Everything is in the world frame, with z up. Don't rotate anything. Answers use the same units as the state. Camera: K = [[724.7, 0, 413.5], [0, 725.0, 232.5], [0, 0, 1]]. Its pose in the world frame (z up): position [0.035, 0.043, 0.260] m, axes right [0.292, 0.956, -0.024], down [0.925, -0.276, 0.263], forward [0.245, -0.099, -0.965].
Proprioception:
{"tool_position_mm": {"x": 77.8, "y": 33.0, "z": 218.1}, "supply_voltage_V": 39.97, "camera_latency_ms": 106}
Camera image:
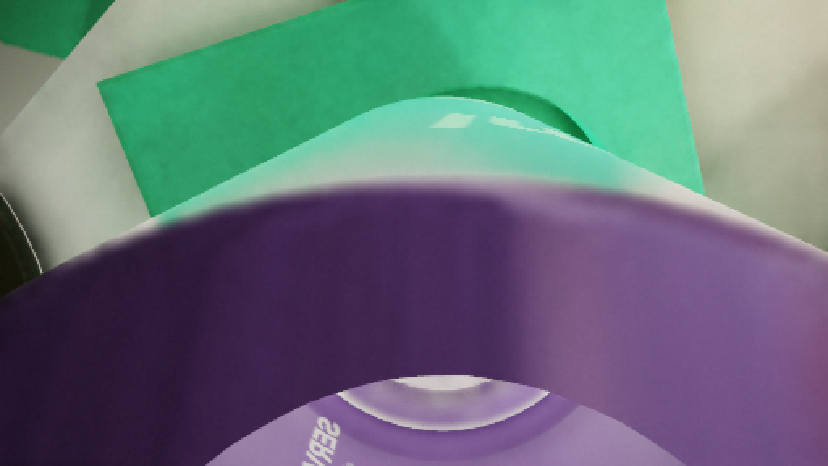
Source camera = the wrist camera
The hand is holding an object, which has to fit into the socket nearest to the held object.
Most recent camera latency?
106 ms
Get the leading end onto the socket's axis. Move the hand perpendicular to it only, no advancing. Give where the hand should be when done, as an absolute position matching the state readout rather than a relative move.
{"x": 82.1, "y": 40.4, "z": 218.1}
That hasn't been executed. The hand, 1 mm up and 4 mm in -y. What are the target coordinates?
{"x": 77.8, "y": 29.0, "z": 219.1}
